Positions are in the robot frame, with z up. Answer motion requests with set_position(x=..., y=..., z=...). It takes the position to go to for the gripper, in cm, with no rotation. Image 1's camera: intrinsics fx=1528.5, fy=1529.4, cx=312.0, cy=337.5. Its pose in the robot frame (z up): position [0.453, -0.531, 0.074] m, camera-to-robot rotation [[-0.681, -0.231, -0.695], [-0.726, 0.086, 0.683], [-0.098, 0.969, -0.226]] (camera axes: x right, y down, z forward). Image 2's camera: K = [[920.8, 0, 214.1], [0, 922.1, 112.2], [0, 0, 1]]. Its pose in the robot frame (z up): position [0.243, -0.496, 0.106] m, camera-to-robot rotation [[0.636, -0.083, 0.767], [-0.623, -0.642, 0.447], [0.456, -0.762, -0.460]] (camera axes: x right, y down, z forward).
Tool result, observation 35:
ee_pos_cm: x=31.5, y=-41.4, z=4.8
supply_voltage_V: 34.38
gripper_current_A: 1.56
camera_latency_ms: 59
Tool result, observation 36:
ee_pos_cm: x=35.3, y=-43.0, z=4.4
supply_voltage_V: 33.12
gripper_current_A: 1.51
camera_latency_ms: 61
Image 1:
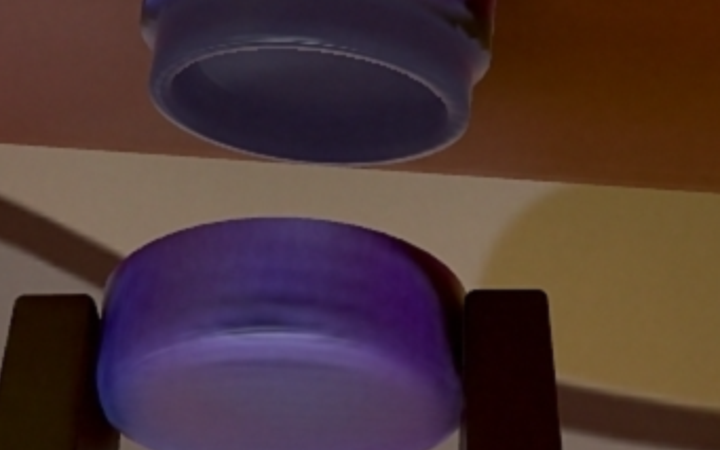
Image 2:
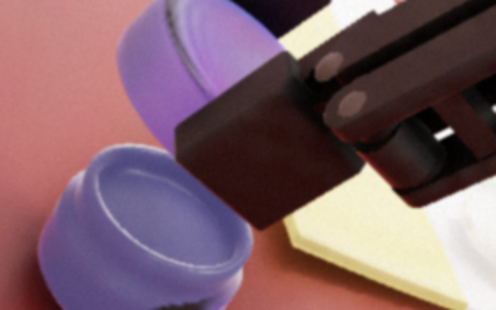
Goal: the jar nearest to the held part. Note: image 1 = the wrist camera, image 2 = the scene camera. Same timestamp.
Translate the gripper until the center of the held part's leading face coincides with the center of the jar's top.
set_position(x=35.6, y=-43.3, z=2.5)
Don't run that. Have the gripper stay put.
set_position(x=35.3, y=-43.0, z=4.4)
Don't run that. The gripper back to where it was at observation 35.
set_position(x=31.5, y=-41.4, z=4.8)
